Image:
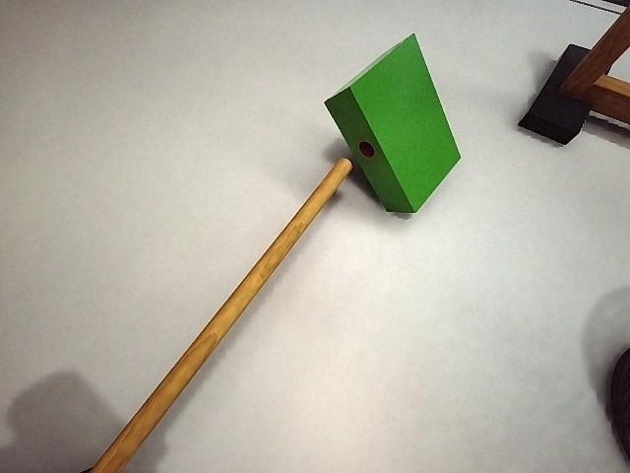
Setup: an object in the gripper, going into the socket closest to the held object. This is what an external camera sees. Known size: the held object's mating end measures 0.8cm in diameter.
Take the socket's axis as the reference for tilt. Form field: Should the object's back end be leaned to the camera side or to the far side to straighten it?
The back end should be leaned 3° to the far side.

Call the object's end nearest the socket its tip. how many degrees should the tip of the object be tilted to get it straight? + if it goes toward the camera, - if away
+3°

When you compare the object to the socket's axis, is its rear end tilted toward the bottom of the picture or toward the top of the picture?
down

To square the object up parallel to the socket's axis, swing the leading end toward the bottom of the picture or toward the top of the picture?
down
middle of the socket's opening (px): (366, 149)
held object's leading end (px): (346, 162)
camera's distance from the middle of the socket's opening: 14.7 cm
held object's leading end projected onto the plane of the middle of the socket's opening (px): (362, 147)
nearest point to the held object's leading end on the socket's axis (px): (350, 165)
